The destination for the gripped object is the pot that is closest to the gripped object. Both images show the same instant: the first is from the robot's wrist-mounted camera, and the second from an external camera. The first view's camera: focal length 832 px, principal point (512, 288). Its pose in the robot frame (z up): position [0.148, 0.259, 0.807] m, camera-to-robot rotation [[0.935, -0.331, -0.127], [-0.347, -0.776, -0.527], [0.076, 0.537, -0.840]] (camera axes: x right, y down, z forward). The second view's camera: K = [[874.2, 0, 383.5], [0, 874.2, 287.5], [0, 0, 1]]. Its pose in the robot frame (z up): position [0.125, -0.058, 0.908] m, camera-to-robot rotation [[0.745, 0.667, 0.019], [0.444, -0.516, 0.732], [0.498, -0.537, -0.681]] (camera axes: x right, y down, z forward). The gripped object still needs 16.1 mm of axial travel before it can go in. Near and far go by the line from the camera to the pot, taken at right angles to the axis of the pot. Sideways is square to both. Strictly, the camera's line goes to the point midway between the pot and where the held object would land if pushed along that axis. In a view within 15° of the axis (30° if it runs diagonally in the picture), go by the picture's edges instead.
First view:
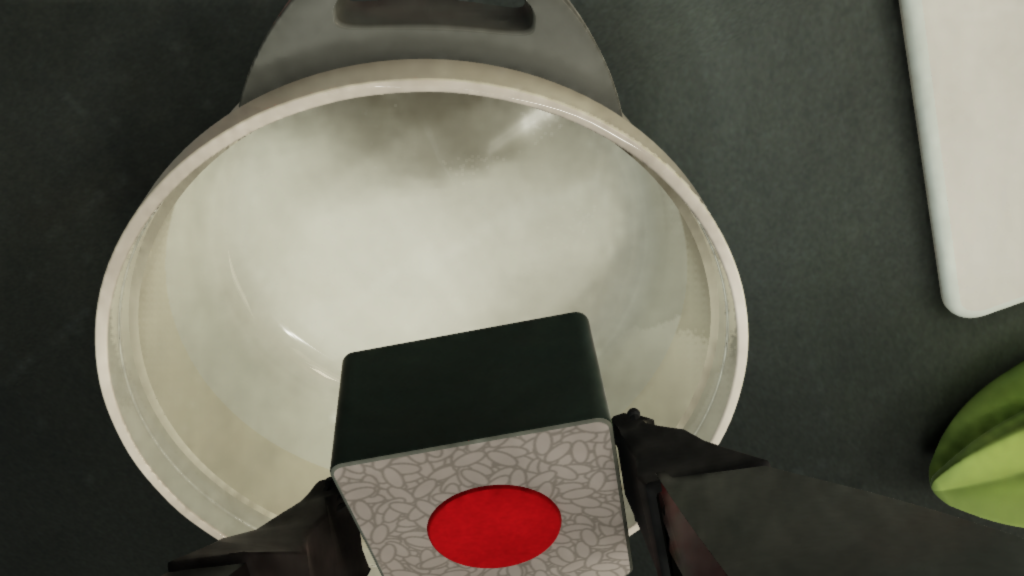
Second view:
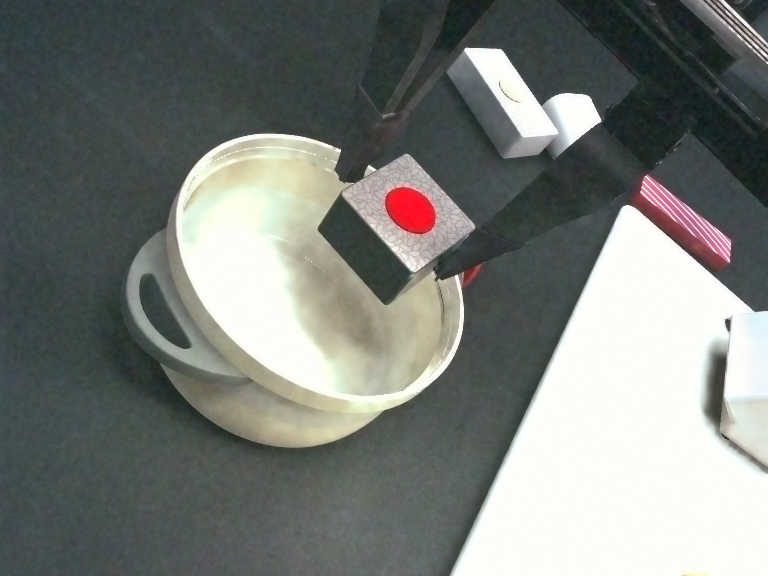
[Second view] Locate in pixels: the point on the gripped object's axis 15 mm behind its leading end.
(401, 222)
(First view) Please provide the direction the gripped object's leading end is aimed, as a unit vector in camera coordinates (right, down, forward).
[-0.08, -0.63, 0.77]
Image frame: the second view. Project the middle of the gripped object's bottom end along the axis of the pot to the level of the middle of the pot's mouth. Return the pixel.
(361, 270)
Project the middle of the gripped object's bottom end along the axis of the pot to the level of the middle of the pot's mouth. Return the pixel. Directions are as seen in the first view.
(481, 349)
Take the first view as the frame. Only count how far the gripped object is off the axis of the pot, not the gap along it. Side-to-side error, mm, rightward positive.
9 mm
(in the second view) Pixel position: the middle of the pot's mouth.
(331, 256)
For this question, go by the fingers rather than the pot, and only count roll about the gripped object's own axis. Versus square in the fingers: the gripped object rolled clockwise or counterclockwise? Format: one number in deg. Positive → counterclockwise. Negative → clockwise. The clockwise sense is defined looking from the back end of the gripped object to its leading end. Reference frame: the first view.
-1.0
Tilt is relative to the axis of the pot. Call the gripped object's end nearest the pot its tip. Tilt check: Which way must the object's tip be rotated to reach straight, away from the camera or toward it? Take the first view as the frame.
The tip must be rotated 6.7° away from the camera.
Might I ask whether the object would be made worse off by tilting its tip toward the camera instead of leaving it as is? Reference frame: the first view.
Yes
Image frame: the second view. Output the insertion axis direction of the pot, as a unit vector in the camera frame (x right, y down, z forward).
[-0.50, 0.54, 0.68]
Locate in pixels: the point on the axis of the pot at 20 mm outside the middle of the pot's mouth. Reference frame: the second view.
(357, 224)
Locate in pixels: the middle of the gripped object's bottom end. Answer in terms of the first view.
(486, 410)
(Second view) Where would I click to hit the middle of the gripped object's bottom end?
(383, 245)
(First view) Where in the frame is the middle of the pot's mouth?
(433, 390)
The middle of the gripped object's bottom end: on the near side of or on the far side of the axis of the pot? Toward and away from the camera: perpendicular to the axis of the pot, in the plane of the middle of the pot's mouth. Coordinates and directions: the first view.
Near side
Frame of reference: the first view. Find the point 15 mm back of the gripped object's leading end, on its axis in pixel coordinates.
(491, 486)
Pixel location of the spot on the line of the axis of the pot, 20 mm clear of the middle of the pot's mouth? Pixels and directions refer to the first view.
(432, 470)
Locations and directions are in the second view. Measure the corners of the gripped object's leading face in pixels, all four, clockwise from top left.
(314, 229), (381, 188), (447, 260), (384, 308)
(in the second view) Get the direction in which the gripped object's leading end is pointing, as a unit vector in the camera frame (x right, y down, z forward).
[-0.42, 0.50, 0.76]
